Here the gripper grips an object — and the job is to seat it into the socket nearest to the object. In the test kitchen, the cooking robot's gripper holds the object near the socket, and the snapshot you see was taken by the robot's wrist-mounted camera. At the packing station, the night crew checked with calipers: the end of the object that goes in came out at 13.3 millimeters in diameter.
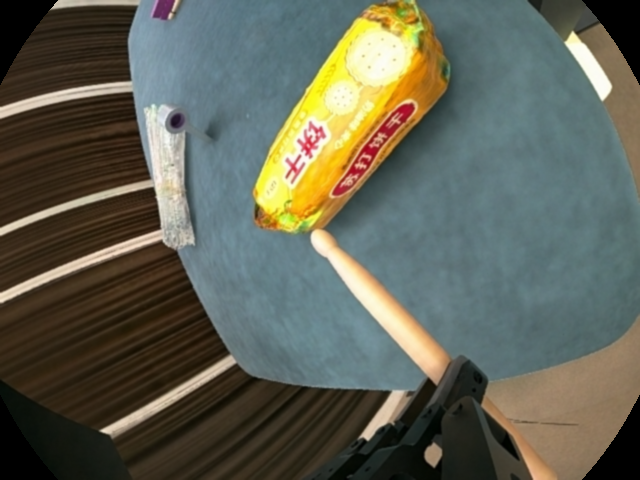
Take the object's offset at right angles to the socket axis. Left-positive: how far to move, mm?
-2.8 mm
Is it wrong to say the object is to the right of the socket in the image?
Yes
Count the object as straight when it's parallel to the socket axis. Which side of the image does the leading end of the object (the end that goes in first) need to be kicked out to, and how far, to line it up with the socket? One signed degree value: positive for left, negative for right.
11°
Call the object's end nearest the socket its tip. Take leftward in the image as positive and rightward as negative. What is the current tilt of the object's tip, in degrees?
-11°
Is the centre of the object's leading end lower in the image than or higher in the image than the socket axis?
lower
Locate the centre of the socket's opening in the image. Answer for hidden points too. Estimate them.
(177, 121)
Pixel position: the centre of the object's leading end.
(313, 232)
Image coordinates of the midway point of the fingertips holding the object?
(451, 386)
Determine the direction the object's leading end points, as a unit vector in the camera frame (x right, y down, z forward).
[-0.59, -0.64, 0.49]
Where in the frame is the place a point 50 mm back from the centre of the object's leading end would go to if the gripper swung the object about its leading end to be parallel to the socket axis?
(375, 280)
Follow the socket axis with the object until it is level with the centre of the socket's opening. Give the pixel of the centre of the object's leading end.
(176, 125)
